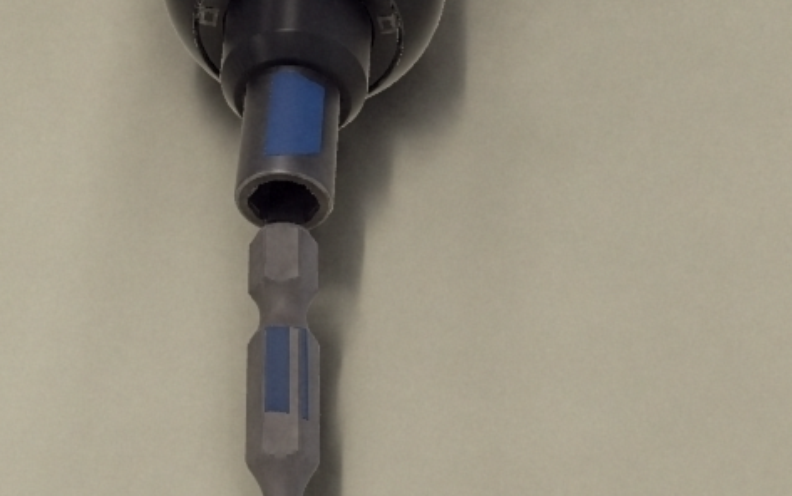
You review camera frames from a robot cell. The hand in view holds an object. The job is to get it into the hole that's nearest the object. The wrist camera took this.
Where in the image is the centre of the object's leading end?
[283, 235]
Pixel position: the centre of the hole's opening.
[283, 204]
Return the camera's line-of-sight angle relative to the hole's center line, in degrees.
51
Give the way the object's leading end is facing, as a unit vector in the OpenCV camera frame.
[-0.03, -0.91, 0.42]
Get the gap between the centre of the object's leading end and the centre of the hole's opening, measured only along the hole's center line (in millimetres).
2.7
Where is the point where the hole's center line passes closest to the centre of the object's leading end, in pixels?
[282, 224]
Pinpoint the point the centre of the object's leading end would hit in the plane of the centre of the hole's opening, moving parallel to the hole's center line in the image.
[285, 215]
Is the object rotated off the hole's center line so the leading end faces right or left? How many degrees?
4 degrees left
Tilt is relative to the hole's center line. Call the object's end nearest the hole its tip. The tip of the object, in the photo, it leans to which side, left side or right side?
left
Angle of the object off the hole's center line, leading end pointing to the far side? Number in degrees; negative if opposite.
-5
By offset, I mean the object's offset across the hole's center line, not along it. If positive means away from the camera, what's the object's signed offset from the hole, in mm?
+1.8 mm
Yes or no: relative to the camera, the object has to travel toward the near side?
Yes
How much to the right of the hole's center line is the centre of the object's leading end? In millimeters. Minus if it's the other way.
+0.2
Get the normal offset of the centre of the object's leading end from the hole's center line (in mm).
1.8
